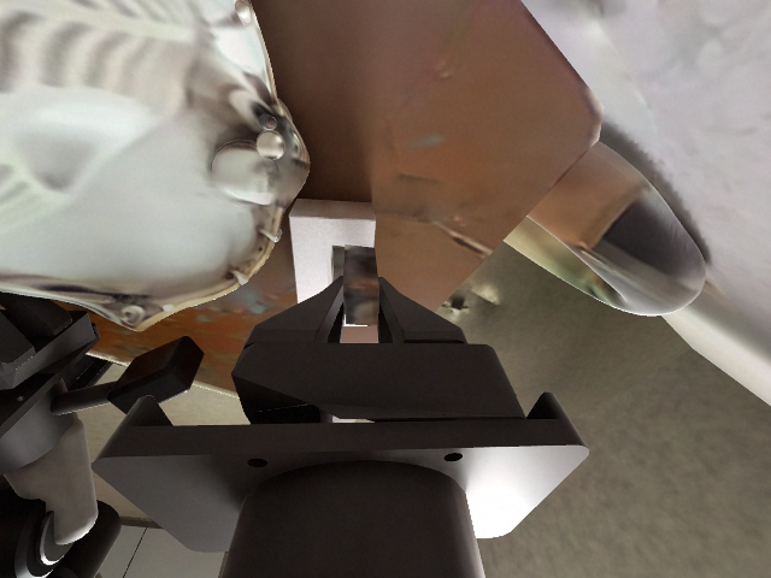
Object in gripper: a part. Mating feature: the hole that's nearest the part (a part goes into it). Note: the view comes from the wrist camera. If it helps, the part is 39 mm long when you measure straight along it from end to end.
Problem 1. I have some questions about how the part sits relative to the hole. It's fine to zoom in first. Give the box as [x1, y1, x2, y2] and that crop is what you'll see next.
[290, 190, 420, 320]
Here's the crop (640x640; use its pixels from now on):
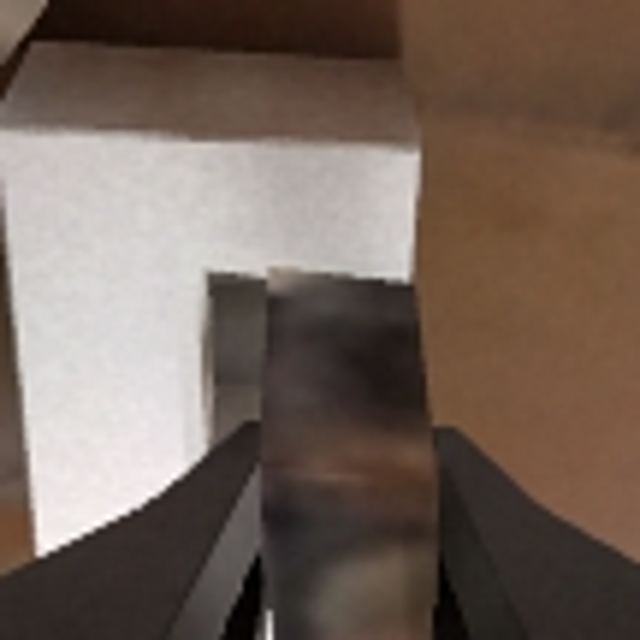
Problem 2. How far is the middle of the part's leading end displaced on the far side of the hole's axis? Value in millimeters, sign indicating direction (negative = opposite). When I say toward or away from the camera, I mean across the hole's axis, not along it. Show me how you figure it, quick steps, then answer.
Leading end at (340, 373), hole at (281, 381)
Gap along the axis ≈ 13.8 mm
Pushed straight in, it lands at (337, 322)
Its miss has a component of 58.2 px towards the camera
Scale that way ≈ 6.61 px/mm
Offset = 58.2 / 6.61 = 8.8 mm
Final answer: -8.8
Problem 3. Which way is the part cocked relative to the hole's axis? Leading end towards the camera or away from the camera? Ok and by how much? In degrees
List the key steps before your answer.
If it were straight, the part would be seen about 30° from end-on
It's seen about 28° from end-on
Its back end leans 30 - 28 = 2° towards the camera, so its leading end points away from the camera
Final answer: Away, 2 degrees
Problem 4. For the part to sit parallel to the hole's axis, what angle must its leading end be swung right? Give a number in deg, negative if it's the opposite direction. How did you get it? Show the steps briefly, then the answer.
Leading end at (340, 373)
30 mm back along its center line: (351, 505)
If it were straight, that would be at (349, 513)
The difference has a component of 1.1 px right
At about 9.45 px/mm, that's 1.1 / 9.45 = 0.1 mm
Its back end leans asin(0.1 / 30) = 0° that way
Final answer: 0
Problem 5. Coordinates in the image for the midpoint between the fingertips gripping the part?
(350, 471)
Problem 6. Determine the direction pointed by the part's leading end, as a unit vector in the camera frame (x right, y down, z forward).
[-0.11, -0.53, 0.84]
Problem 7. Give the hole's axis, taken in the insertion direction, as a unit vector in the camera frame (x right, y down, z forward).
[-0.11, -0.56, 0.82]
